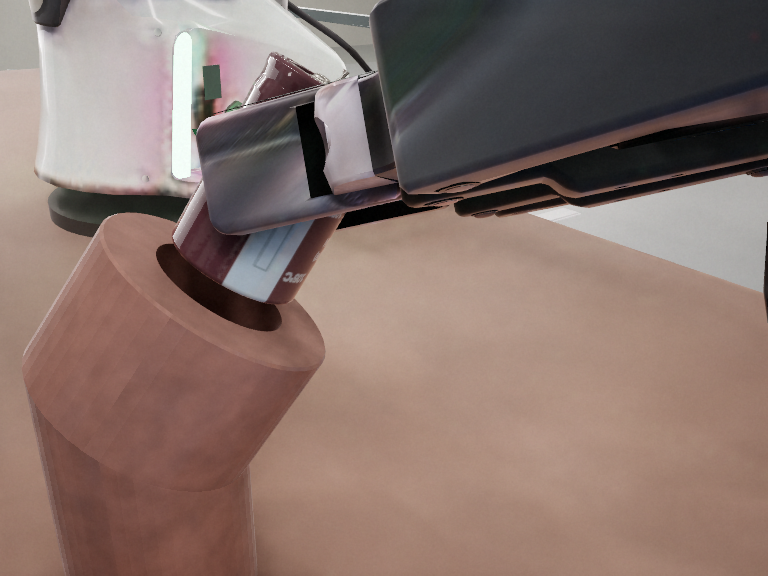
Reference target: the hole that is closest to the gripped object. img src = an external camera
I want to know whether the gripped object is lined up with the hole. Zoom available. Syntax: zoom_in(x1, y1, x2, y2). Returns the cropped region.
zoom_in(100, 50, 470, 420)
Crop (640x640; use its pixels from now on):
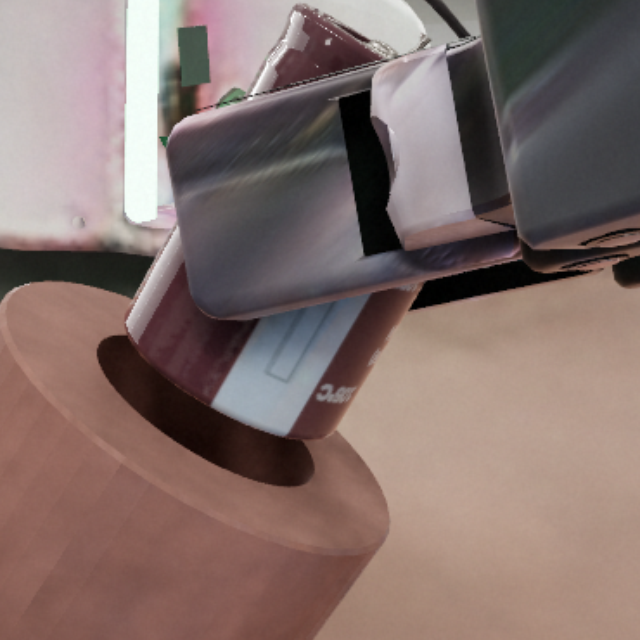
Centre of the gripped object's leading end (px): [229, 377]
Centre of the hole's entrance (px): [209, 408]
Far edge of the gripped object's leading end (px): [247, 350]
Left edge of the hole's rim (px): [101, 340]
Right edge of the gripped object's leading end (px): [332, 435]
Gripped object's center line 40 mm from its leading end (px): [386, 105]
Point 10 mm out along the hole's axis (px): [250, 347]
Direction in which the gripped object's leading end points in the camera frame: [-0.52, 0.82, 0.22]
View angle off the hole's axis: 70.3 deg
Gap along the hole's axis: 5 mm
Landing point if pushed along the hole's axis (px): [208, 408]
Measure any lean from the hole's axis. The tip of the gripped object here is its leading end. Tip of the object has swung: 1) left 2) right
2
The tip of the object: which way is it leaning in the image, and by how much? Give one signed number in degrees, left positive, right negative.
-3.5°
